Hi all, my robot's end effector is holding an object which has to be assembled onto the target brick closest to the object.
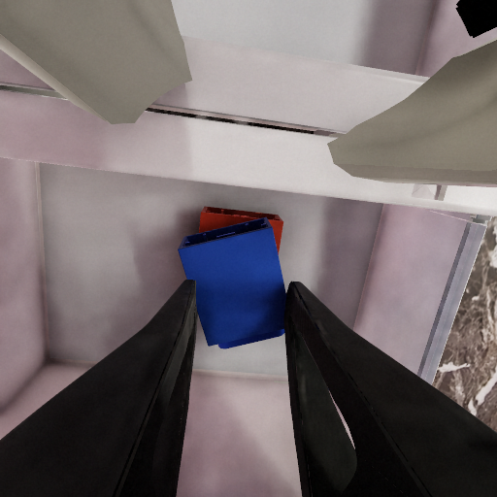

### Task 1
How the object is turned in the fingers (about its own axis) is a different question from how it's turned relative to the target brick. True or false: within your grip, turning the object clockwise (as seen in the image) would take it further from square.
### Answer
False

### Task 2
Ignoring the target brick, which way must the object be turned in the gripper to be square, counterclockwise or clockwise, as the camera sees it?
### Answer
It must be turned clockwise in the gripper.

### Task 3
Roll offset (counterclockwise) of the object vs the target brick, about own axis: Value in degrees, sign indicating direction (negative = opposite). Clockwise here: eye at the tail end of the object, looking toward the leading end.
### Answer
+20

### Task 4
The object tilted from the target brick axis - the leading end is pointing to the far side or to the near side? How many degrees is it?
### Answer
2 degrees to the near side

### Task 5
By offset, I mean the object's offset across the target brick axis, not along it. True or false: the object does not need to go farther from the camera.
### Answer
True

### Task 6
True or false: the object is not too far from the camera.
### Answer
False

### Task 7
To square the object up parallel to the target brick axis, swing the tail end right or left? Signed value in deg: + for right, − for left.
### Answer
-1

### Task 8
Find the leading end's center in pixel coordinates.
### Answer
(237, 272)

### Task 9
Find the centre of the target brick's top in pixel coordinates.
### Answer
(236, 264)

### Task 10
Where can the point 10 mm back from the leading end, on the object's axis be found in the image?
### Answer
(237, 283)

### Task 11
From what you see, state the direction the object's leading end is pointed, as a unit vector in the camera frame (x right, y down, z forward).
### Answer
[-0.06, -0.30, 0.95]

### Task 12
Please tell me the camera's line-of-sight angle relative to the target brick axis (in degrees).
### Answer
19

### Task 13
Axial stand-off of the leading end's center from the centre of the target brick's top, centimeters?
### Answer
0.2 cm

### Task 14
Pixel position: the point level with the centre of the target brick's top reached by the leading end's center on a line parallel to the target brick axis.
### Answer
(237, 271)

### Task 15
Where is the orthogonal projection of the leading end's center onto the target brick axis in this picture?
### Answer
(237, 266)

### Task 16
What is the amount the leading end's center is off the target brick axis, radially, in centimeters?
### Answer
0.3
